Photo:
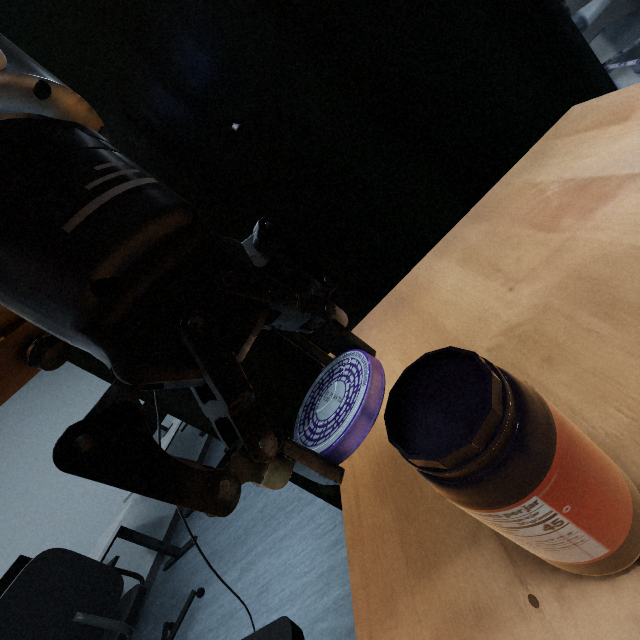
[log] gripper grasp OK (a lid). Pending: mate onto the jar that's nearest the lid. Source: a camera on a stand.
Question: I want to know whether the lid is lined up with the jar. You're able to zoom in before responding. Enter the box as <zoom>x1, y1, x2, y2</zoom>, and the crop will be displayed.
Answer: <zoom>220, 250, 590, 620</zoom>
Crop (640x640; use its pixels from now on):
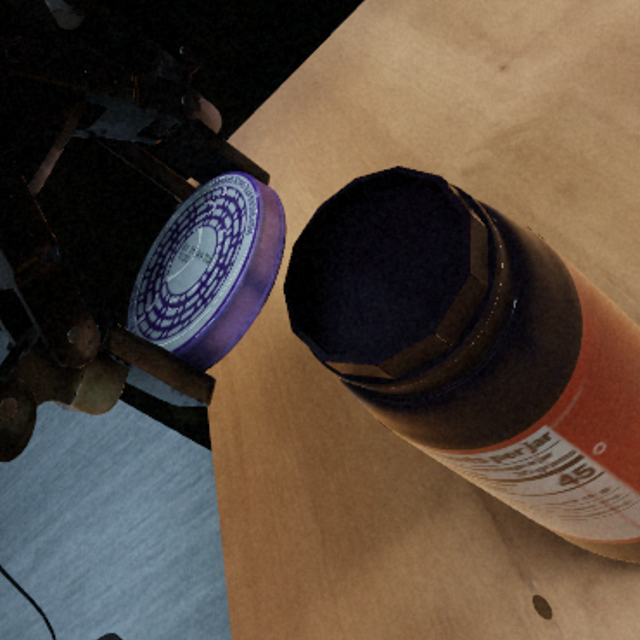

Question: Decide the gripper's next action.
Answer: Shift the lid 30.2 mm toward the top of the picture and 31.6 mm toward the viewer. Then push it straight on.
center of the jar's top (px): (363, 255)
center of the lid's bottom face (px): (210, 271)
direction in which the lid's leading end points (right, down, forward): [0.77, 0.57, 0.27]
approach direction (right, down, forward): [0.76, 0.58, 0.28]
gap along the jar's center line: 18.7 mm
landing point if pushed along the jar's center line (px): (251, 299)
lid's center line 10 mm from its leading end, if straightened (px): (187, 256)
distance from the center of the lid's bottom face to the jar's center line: 43.7 mm
